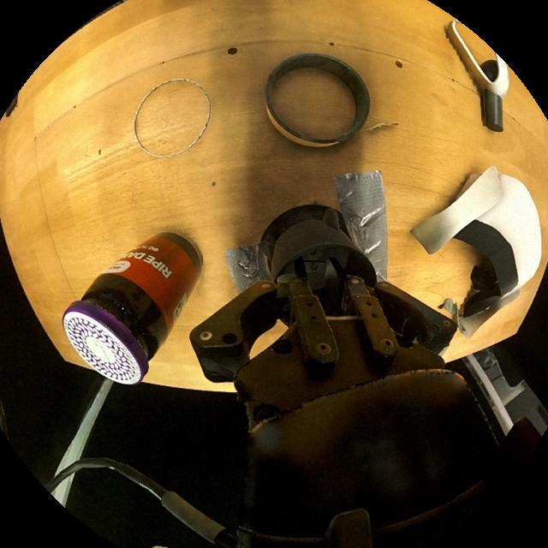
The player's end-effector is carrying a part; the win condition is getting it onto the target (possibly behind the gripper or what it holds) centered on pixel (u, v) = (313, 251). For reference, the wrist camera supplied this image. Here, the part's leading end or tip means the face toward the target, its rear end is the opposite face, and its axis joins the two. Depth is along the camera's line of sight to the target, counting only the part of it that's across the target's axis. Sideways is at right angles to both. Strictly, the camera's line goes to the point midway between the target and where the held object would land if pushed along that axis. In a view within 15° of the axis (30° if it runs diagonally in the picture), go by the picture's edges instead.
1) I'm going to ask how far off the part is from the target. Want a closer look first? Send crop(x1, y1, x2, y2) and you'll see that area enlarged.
crop(240, 190, 340, 290)
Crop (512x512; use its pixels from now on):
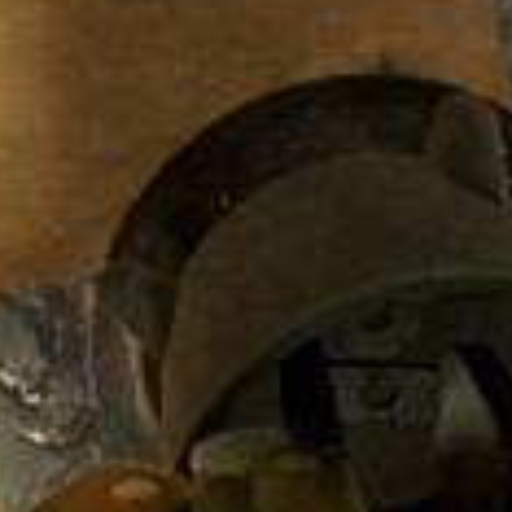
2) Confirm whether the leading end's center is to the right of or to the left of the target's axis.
Left
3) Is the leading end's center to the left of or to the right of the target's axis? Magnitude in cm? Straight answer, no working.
Left, 0.46 cm
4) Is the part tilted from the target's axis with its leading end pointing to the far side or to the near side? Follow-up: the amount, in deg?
Near side, 1 degree
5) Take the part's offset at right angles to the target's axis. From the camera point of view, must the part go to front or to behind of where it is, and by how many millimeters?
To behind, 3.2 mm
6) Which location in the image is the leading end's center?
x=376, y=388
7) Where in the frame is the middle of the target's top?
x=375, y=315
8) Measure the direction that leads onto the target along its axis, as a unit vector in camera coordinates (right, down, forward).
[0.00, -0.46, 0.89]
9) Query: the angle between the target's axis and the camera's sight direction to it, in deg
24 degrees
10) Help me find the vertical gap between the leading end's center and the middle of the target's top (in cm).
3.35 cm
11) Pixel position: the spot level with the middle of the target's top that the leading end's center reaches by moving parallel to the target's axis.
x=346, y=310
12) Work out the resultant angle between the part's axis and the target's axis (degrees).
1 degree
